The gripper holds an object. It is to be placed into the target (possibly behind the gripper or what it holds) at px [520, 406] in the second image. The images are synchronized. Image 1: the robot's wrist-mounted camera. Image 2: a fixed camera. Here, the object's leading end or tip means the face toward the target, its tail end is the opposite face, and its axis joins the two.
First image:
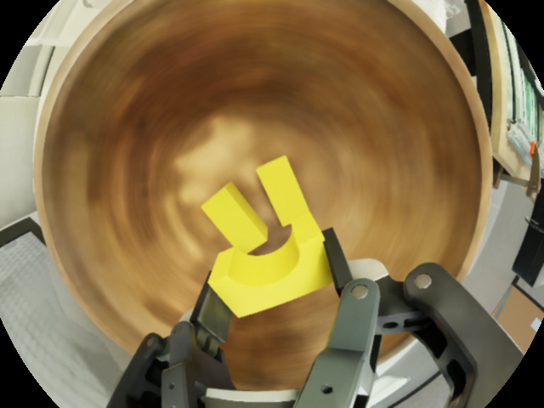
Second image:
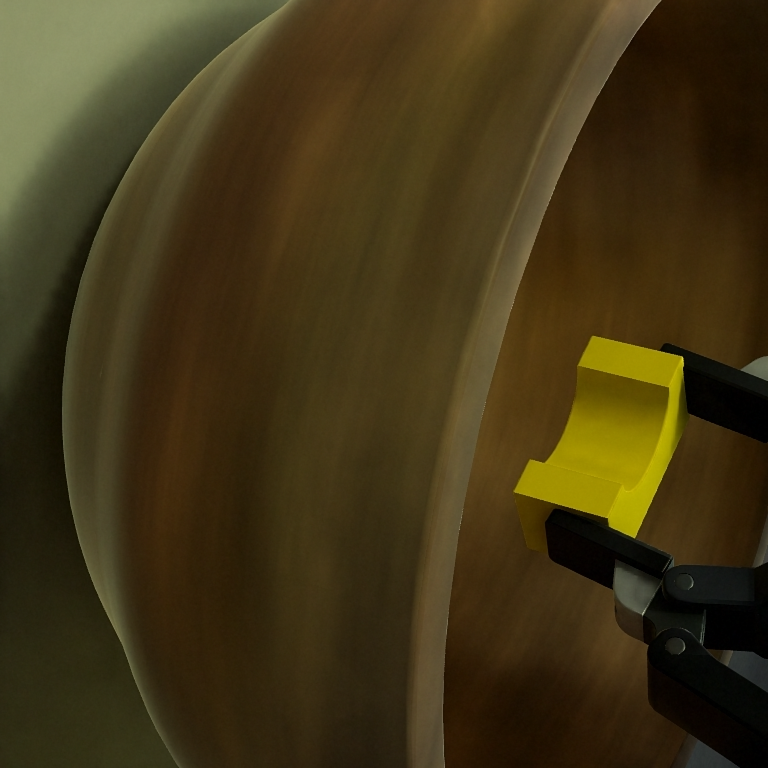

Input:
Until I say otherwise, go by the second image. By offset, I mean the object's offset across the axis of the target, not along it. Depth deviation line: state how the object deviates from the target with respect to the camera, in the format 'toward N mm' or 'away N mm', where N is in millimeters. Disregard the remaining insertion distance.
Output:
away 19 mm
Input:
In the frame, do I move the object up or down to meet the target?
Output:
up
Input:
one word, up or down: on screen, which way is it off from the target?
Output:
down
